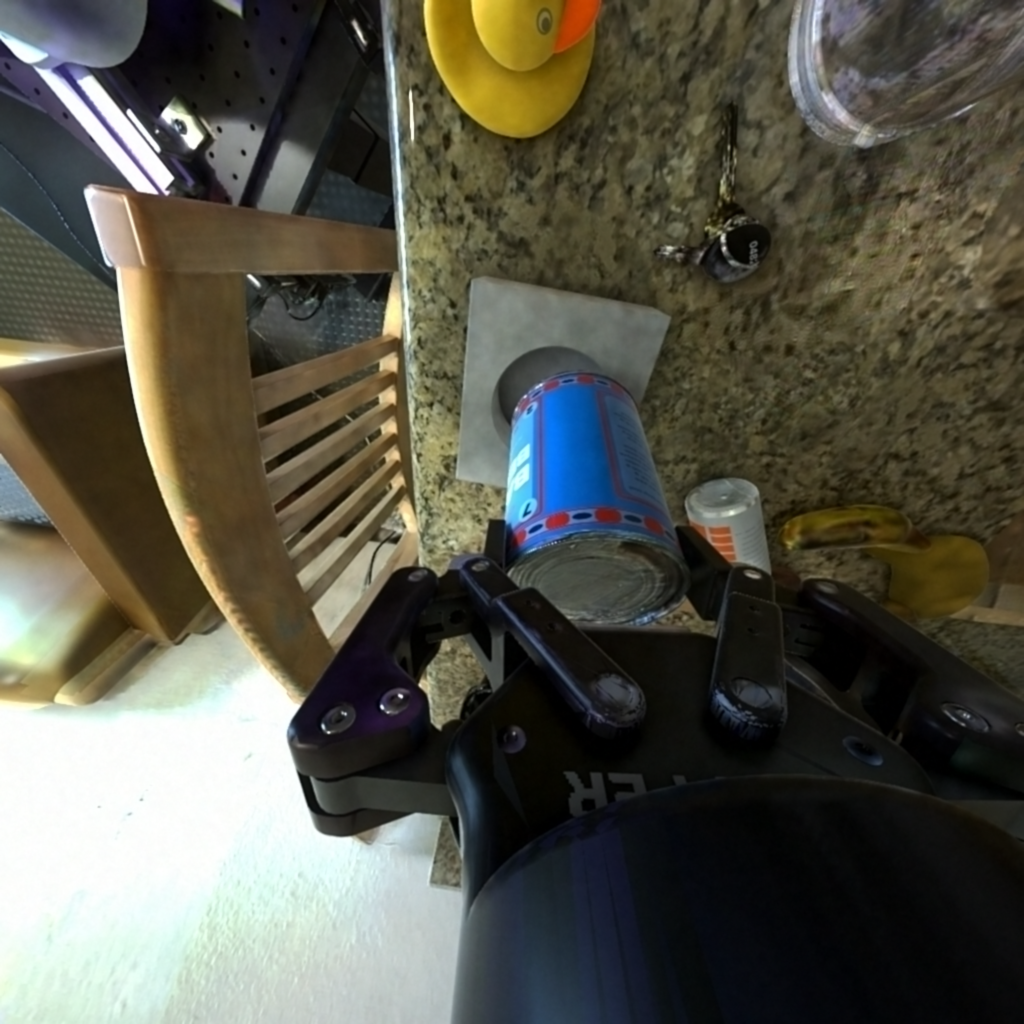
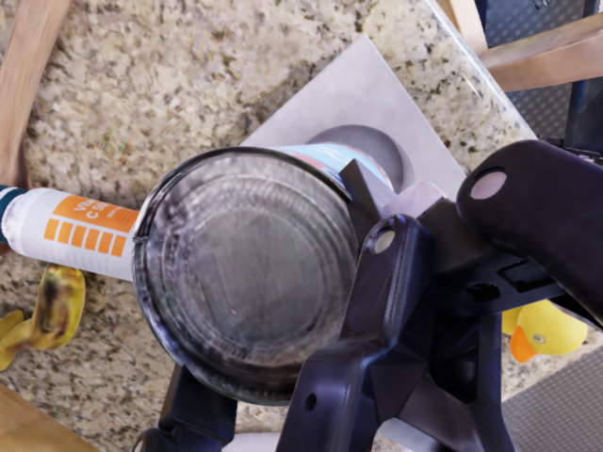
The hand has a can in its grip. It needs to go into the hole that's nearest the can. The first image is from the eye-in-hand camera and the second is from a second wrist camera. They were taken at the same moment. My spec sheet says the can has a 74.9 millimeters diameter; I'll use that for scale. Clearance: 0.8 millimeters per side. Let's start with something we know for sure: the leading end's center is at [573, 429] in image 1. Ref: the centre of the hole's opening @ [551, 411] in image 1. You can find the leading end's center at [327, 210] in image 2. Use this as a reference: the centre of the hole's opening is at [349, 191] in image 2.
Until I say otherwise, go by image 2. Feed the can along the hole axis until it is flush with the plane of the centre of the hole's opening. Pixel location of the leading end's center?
[327, 202]

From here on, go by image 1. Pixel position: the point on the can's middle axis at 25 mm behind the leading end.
[576, 455]

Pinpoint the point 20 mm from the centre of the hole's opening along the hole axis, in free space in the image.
[551, 423]

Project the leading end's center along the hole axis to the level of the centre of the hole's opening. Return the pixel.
[572, 420]

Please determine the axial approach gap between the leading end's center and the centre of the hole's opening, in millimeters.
15

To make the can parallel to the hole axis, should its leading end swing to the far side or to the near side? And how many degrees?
14° to the far side

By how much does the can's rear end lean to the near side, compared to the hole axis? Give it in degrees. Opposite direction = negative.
-14

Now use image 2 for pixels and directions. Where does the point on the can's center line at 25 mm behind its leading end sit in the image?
[317, 219]

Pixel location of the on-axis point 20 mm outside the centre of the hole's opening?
[351, 201]

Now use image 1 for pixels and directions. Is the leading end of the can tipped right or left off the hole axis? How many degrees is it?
1° left

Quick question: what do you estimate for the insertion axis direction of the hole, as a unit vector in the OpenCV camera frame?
[0.10, -0.56, 0.82]

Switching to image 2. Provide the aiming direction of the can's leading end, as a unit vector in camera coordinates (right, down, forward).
[0.26, -0.23, 0.94]

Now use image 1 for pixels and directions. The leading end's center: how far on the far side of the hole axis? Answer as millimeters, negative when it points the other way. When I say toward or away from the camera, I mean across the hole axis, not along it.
7

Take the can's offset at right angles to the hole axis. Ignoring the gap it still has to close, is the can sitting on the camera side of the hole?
No
